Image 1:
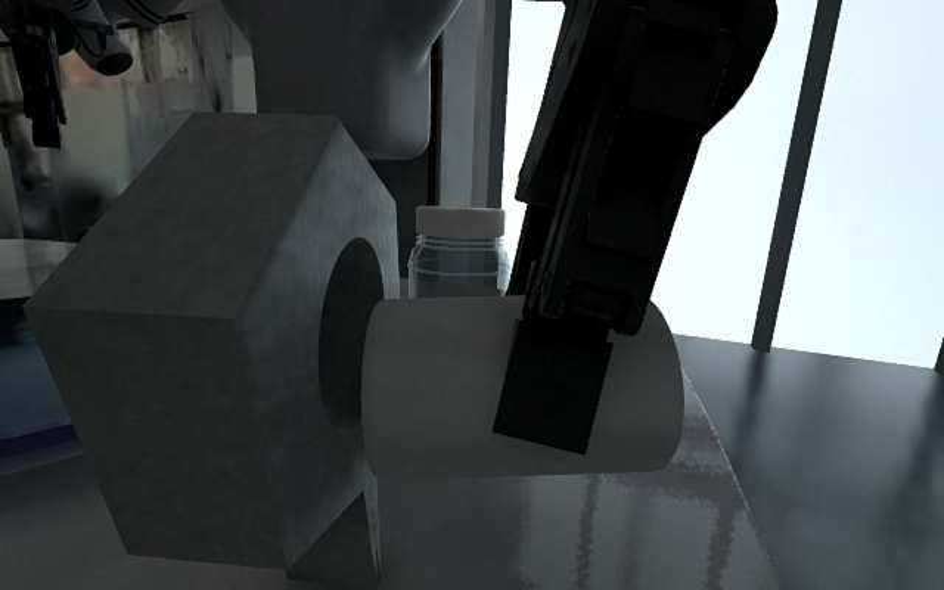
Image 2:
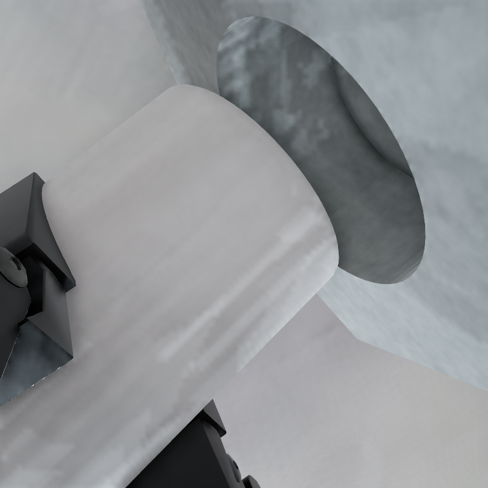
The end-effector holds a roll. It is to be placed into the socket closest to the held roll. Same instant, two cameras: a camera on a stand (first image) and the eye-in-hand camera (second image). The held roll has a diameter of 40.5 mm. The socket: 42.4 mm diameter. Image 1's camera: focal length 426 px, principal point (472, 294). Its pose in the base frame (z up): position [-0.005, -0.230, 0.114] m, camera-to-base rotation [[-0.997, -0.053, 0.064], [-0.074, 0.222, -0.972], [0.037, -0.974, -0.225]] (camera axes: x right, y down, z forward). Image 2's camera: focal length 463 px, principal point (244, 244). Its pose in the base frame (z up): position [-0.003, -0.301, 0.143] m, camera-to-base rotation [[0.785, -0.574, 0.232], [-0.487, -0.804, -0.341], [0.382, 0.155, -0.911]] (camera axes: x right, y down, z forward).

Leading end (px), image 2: (250, 186)

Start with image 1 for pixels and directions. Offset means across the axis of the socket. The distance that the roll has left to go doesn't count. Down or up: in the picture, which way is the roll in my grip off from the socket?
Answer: down

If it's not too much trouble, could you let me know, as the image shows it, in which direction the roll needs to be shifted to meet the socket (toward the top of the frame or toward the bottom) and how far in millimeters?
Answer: Toward the top of the frame, 11.6 mm

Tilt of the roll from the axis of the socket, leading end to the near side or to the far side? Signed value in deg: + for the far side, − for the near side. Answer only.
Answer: -4

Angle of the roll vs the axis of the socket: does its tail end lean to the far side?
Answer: Yes
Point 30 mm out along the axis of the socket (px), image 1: (492, 341)
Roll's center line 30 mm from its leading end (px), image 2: (111, 309)
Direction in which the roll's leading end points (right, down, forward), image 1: [-1.00, 0.03, -0.02]

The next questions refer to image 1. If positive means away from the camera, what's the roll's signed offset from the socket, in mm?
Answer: +6.4 mm

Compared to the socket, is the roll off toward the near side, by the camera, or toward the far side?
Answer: Toward the far side, 6.4 mm.
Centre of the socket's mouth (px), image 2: (305, 165)
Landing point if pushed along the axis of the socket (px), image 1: (361, 385)
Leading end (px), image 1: (380, 386)
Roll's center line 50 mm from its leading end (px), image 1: (593, 379)
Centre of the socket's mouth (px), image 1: (358, 333)

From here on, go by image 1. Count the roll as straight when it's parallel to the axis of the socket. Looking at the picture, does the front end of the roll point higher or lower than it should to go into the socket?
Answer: lower

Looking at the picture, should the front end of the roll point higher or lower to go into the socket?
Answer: higher
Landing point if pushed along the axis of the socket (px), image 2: (270, 172)
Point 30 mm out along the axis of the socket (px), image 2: (130, 289)
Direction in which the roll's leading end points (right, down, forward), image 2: [0.71, -0.66, 0.25]
